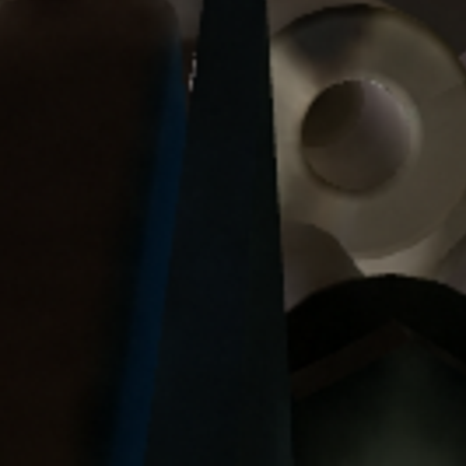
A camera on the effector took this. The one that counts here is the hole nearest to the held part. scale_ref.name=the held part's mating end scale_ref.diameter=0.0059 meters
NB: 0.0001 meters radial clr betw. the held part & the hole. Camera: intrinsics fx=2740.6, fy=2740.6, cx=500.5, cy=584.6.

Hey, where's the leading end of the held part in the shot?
x=292, y=279

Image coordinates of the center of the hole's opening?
x=356, y=135

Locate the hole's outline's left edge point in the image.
x=301, y=137

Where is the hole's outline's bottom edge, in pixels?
x=357, y=191

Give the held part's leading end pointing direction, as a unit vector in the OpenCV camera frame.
[-0.17, -0.28, 0.95]

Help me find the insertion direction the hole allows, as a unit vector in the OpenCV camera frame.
[-0.18, -0.28, 0.94]

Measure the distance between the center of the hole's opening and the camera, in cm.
16.3 cm

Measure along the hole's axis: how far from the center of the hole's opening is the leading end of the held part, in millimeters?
Hard to tell when looking along the axis: roughly 23 to 40 mm. A side view would settle it.

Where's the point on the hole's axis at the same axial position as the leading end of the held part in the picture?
x=426, y=205

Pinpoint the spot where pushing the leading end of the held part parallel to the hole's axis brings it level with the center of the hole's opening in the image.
x=243, y=198

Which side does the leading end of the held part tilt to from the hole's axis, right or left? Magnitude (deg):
0 degrees

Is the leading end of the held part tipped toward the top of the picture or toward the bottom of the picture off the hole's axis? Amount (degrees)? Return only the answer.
0 degrees

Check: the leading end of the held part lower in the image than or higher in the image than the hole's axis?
lower

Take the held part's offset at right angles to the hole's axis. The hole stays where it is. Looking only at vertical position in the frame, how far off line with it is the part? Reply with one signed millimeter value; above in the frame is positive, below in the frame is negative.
-3.5 mm
